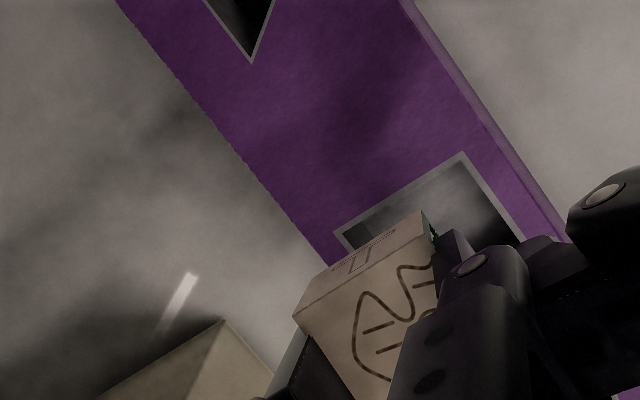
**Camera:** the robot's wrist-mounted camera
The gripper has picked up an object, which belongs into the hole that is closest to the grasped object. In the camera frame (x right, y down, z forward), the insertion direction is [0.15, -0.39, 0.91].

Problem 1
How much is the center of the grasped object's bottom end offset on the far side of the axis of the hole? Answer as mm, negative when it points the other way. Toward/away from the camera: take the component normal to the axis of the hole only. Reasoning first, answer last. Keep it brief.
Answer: Leading end at (400, 295), hole at (438, 249)
Gap along the axis ≈ 18.0 mm
Pushed straight in, it lands at (403, 258)
Its miss has a component of 10.5 px away from the camera
Scale that way ≈ 3.53 px/mm
Offset = 10.5 / 3.53 = 3.0 mm
So: 3.0

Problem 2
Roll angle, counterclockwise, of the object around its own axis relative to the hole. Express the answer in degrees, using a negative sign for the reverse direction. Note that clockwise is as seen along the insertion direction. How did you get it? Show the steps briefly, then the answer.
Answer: Across its leading end, its midline runs from (347, 328) to (457, 260)
Matched to the hole, that would run from (347, 329) to (456, 259)
So it's rolled about 1° clockwise
So: -1

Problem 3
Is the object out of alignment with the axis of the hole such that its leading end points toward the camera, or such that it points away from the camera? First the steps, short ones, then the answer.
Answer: Leading end at (400, 295)
20 mm back along its center line: (398, 323)
If it were straight, that would be at (396, 345)
The difference has a component of 20.7 px toward the camera
At about 4.18 px/mm, that's 20.7 / 4.18 = 5.0 mm
Its tail end leans asin(5.0 / 20) = 14° that way, so its leading end points away from the camera
So: away
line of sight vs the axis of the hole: 27°
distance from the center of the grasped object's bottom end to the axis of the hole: 9.0 mm
